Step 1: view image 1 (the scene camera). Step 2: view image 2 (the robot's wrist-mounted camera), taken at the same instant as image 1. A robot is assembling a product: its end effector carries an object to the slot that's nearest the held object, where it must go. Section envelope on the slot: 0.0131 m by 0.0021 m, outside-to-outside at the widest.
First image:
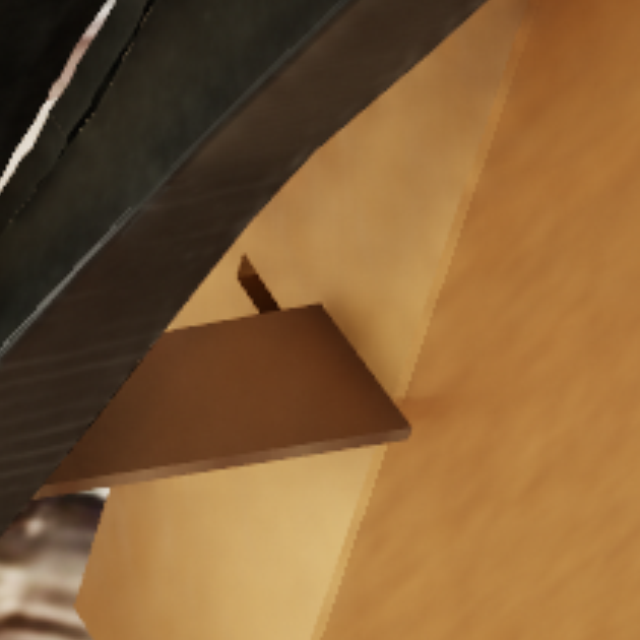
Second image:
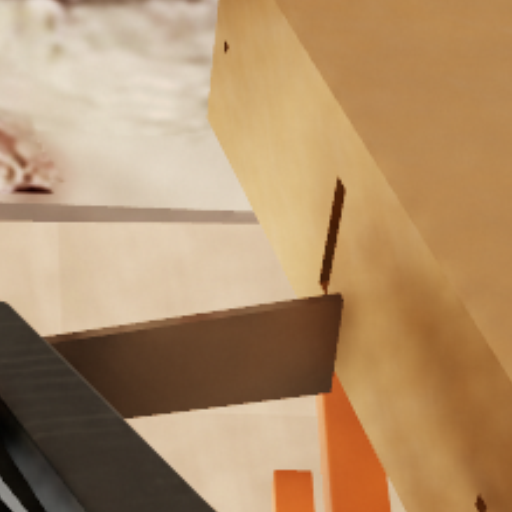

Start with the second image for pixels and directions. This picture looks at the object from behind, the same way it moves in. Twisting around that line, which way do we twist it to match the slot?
Clockwise.
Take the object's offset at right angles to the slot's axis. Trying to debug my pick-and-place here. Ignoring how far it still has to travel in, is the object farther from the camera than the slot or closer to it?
Farther
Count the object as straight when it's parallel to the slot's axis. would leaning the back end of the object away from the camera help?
no
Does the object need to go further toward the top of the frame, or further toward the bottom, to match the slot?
Further toward the top
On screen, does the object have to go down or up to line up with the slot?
Up
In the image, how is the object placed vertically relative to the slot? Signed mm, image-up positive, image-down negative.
-9.9 mm
